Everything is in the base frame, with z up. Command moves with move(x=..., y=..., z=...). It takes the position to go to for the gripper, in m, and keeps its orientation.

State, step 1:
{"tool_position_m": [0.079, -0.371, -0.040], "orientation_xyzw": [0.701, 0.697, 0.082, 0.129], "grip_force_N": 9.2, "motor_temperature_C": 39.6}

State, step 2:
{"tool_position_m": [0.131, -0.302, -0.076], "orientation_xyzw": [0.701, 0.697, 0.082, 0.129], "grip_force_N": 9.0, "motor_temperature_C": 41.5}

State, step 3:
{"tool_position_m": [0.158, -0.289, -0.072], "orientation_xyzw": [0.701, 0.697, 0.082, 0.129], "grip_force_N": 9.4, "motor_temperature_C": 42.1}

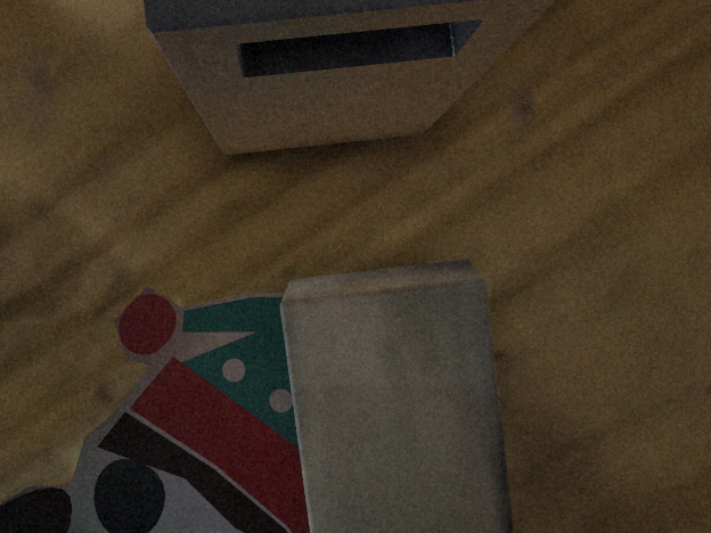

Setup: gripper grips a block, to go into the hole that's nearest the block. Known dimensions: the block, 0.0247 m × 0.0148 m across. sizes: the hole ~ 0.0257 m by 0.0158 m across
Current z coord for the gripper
-0.072
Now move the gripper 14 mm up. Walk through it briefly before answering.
Now at [0.158, -0.289, -0.072]
Move by [0.000, 0.000, 0.014]
x: 0.158 + 0.000 = 0.158
y: -0.289 + 0.000 = -0.289
z: -0.072 + 0.014 = -0.058
So: move(x=0.158, y=-0.289, z=-0.058)
